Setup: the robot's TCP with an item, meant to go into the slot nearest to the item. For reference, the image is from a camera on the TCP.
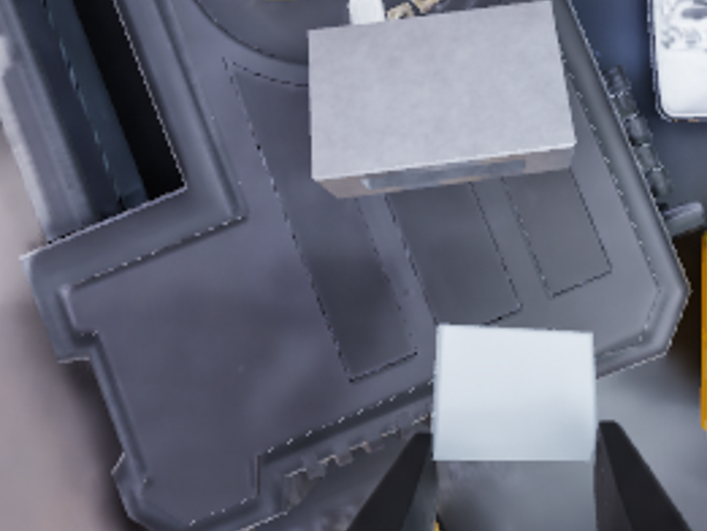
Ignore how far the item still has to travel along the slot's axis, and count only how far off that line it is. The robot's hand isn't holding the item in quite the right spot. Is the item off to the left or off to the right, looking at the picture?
It's off to the right.
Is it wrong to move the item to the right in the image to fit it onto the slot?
Yes
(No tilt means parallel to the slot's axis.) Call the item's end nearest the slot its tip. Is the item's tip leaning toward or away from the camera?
It's leaning away from the camera.
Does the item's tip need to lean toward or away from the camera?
It needs to lean toward the camera.
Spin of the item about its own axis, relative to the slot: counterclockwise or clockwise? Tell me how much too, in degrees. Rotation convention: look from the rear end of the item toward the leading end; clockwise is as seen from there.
clockwise, 16.3°
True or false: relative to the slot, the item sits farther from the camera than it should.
False
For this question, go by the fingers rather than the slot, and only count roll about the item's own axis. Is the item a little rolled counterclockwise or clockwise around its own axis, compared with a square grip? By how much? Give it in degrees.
clockwise, 15.3°
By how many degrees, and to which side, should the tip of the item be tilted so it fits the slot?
8.1° to the left
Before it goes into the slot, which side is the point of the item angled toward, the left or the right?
It's angled toward the right.
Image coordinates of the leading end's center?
(516, 329)
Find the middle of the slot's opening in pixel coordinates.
(445, 174)
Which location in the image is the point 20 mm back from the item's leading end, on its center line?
(516, 457)
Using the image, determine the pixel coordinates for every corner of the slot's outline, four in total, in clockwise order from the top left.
(360, 180), (526, 158), (526, 168), (369, 189)
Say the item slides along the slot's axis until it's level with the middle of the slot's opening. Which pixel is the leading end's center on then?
(495, 164)
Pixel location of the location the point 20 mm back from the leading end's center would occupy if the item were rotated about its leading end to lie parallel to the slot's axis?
(532, 454)
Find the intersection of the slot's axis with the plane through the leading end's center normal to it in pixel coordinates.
(462, 337)
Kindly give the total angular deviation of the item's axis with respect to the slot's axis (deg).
11.7°
